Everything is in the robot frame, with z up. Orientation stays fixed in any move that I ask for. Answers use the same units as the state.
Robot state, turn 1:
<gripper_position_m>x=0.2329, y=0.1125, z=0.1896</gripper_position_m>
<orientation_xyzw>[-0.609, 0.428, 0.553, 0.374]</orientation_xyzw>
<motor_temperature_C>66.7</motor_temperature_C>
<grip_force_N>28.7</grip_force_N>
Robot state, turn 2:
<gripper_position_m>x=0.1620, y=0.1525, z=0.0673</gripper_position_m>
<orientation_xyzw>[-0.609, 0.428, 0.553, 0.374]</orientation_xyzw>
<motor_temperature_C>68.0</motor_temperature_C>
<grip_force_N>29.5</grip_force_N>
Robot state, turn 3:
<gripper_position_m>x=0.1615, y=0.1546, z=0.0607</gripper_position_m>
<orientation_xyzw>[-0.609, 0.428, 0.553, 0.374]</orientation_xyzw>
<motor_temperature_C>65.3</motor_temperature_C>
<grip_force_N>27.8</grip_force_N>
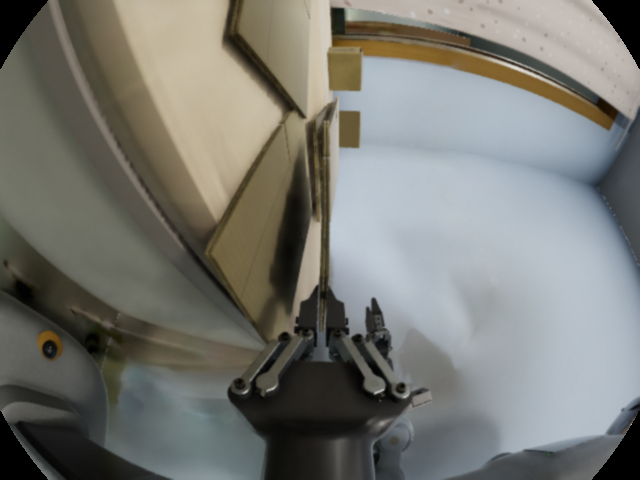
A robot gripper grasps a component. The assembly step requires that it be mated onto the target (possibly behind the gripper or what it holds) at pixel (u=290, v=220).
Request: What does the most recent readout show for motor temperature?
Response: 65.3 C
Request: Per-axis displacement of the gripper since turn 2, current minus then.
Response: x=-0.0005, y=0.0021, z=-0.0066
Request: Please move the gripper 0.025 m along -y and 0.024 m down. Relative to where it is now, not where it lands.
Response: x=0.0000, y=-0.0250, z=-0.0240
